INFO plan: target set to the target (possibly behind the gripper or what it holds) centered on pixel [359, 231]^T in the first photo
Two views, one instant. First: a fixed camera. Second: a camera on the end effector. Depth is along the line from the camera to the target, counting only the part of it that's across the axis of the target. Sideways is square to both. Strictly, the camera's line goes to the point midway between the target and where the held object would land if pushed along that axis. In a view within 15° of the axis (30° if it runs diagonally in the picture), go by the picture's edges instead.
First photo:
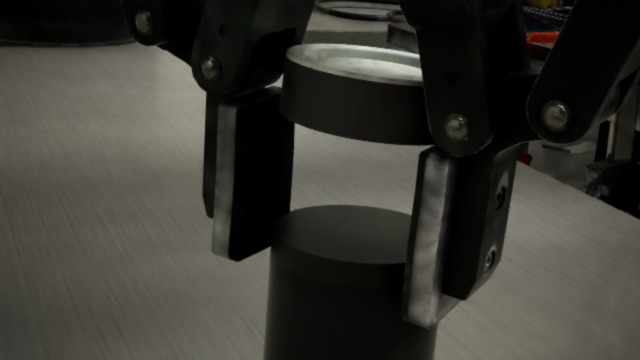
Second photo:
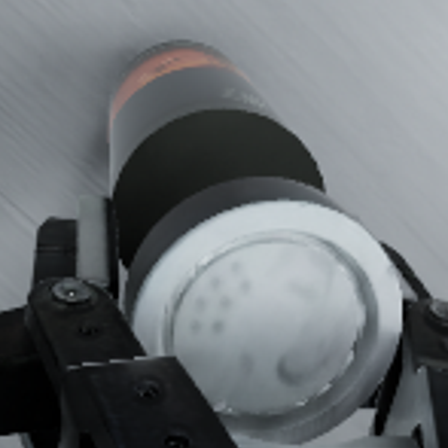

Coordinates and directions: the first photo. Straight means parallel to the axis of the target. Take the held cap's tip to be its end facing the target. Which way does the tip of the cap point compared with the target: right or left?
Left

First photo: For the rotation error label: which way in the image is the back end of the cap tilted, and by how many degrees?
Right, 3°

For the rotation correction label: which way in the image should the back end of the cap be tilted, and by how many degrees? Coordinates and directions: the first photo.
Left, 3°

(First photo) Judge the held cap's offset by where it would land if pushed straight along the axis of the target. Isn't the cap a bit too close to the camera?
Yes

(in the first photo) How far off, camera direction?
4.5 mm too close to the camera.
